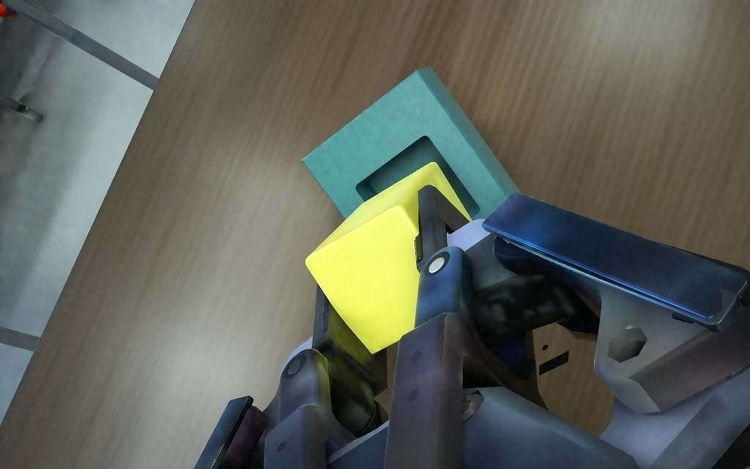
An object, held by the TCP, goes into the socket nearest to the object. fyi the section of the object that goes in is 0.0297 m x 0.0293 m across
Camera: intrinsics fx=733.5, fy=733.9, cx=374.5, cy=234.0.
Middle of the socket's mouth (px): (416, 198)
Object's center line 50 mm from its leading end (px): (388, 272)
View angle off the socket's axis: 16 degrees
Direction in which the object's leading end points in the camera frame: [0.22, -0.27, 0.94]
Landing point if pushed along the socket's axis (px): (426, 214)
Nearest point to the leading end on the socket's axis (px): (410, 205)
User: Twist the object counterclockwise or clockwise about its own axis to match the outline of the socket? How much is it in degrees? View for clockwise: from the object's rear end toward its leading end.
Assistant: Counterclockwise, 5 degrees
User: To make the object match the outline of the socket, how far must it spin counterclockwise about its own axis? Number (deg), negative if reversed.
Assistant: 5
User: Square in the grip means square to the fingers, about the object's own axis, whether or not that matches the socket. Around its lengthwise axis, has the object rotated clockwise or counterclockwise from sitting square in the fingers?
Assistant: Clockwise
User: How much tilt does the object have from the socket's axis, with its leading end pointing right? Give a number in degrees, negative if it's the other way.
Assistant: 0
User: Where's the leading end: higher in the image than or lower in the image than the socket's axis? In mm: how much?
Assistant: Lower, 5.2 mm
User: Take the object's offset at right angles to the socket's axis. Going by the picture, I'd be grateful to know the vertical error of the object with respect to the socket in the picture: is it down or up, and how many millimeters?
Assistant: Down, 5.2 mm
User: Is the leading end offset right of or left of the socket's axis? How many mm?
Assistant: Right, 3.3 mm
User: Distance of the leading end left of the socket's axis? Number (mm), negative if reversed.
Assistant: -3.3
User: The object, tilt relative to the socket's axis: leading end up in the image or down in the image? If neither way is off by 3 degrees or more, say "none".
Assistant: none
